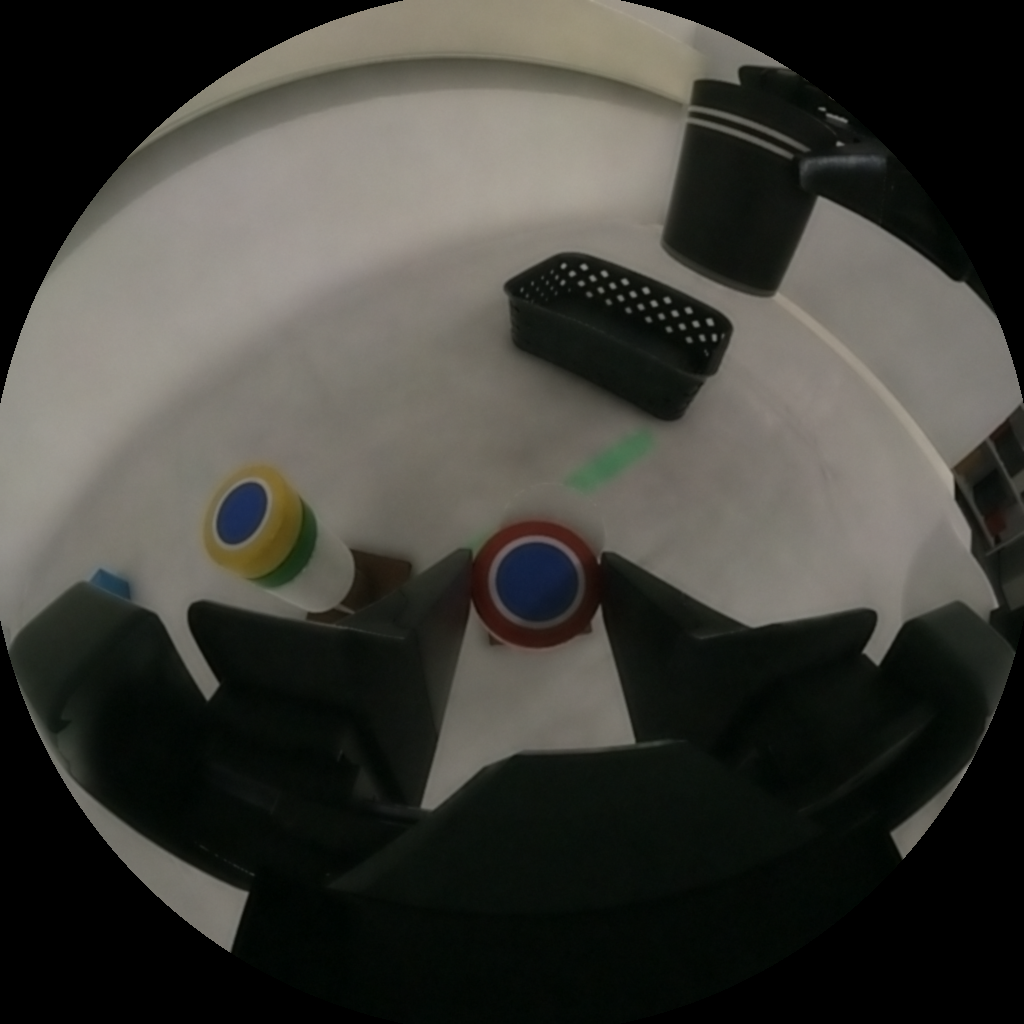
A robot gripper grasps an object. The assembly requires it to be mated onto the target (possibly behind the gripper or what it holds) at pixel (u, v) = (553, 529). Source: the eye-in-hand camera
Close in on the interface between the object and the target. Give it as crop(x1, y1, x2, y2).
crop(300, 370, 720, 790)
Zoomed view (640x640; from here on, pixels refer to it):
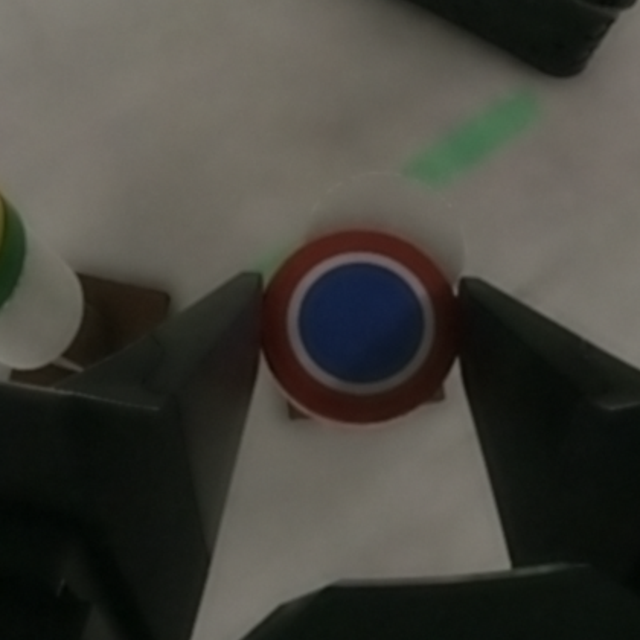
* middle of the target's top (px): (386, 242)
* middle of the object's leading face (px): (356, 336)
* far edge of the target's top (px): (405, 172)
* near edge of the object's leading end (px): (329, 425)
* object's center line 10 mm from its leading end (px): (360, 324)
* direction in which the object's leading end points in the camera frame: [-0.02, 0.44, 0.90]
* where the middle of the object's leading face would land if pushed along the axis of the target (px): (356, 338)
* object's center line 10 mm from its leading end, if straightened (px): (360, 324)
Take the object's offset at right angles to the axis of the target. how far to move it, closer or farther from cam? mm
farther, 24.5 mm
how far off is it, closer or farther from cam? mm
closer, 24.5 mm
